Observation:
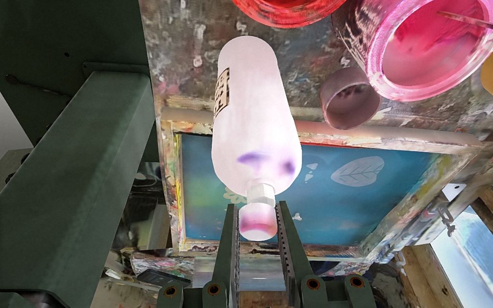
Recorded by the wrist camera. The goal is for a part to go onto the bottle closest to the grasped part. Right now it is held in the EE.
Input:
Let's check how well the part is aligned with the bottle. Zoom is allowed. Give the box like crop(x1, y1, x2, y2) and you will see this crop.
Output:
crop(210, 140, 310, 240)
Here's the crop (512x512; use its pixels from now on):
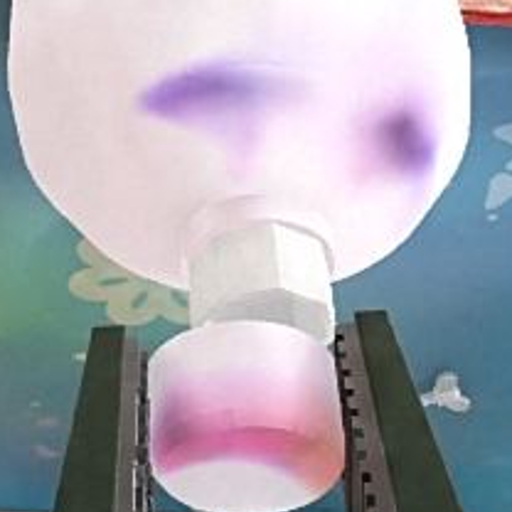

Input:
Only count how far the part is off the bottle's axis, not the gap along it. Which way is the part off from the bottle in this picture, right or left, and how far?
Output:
Left, 3.8 mm

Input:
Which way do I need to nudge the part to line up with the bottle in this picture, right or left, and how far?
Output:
Right, 3.8 mm
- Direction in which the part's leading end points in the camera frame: [-0.03, -0.69, 0.72]
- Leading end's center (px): (241, 375)
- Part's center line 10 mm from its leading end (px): (245, 436)

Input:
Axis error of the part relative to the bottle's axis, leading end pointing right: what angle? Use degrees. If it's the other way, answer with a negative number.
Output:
0
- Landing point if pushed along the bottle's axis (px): (237, 315)
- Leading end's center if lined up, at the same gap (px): (269, 391)
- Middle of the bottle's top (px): (264, 332)

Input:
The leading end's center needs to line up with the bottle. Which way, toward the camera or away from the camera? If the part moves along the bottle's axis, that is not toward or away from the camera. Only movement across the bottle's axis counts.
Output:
Away
